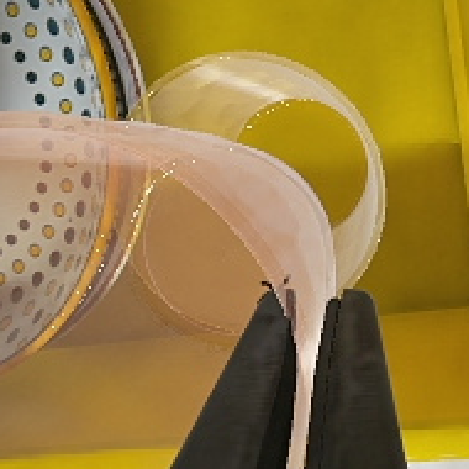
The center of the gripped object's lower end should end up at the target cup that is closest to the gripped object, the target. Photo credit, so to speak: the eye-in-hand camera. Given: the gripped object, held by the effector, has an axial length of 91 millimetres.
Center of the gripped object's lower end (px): (230, 249)
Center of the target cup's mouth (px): (242, 197)
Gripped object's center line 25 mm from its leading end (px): (199, 273)
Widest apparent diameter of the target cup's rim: 272 px
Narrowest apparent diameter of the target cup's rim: 257 px
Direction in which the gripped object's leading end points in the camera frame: [0.12, -0.16, 0.98]
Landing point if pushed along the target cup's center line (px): (233, 247)
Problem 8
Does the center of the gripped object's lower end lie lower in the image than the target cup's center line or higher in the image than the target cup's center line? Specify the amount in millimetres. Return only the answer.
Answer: 15 mm lower
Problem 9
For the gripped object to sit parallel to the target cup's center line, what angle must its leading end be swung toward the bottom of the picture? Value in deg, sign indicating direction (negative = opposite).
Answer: 0.7
